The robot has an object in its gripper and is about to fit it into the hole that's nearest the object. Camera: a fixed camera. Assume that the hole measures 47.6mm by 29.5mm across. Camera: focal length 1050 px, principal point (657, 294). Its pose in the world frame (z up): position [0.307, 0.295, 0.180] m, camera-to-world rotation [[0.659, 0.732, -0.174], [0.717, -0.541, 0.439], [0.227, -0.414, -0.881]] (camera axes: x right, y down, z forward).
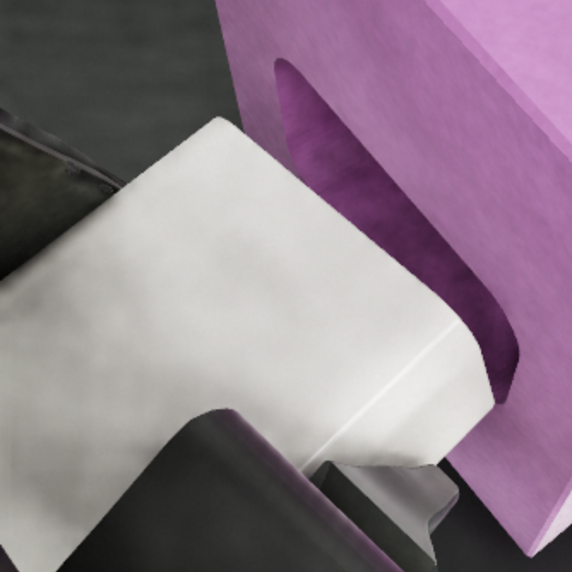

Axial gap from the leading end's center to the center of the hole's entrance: 5.3 mm
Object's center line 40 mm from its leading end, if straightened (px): (45, 462)

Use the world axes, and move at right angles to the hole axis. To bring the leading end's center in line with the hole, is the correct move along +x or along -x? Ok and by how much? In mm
-x, 0.1 mm

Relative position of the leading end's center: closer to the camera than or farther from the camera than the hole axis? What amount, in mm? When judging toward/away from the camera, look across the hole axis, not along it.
Farther, 0.6 mm

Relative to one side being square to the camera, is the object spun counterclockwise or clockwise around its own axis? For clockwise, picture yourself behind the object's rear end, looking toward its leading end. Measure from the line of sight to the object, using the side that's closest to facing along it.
Counterclockwise
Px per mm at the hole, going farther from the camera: 2.2
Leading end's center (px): (358, 265)

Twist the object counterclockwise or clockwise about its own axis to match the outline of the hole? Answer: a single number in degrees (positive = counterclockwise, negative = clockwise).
-9

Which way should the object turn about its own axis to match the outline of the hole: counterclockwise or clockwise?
Clockwise
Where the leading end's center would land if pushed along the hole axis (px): (393, 243)
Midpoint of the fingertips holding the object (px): (229, 388)
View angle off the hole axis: 74°
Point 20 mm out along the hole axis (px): (252, 327)
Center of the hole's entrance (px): (393, 239)

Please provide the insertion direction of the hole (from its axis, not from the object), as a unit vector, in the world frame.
[0.00, 1.00, 0.00]

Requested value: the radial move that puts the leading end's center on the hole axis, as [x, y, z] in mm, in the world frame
[-0.1, 0.0, 0.8]

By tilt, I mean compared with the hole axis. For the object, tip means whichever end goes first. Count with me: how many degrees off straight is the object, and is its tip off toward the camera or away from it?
2 degrees, toward the camera.

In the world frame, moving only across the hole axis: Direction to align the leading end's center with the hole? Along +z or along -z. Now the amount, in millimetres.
+z, 0.8 mm

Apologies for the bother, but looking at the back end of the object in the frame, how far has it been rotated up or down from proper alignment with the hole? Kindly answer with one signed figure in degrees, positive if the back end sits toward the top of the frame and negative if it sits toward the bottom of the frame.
-8°

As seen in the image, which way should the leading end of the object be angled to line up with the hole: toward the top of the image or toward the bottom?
bottom

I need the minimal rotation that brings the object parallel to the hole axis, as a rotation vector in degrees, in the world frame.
[-5, 0, -7]
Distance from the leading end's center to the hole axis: 0.8 mm
